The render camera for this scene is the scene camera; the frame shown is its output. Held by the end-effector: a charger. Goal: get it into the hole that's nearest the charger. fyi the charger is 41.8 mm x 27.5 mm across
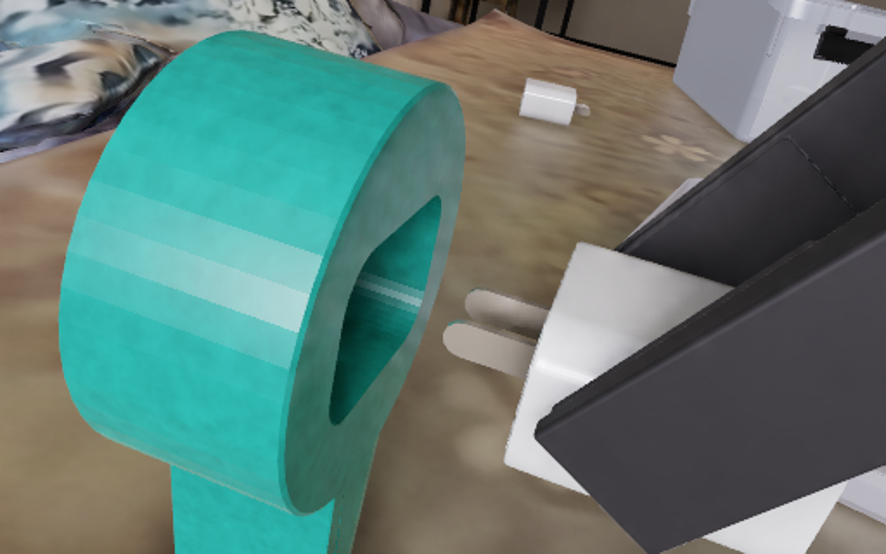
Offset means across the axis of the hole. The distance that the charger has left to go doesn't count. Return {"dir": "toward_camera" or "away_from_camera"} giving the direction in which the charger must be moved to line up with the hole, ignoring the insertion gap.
{"dir": "away_from_camera"}

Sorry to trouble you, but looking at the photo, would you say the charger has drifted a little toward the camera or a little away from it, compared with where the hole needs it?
toward

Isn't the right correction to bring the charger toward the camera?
No

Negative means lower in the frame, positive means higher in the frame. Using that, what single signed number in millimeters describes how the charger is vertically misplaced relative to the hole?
+2 mm

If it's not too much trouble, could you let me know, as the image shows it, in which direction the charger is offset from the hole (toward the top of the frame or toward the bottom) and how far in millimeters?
Toward the top of the frame, 2 mm

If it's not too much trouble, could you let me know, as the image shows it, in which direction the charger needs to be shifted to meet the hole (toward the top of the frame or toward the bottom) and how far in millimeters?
Toward the bottom of the frame, 2 mm
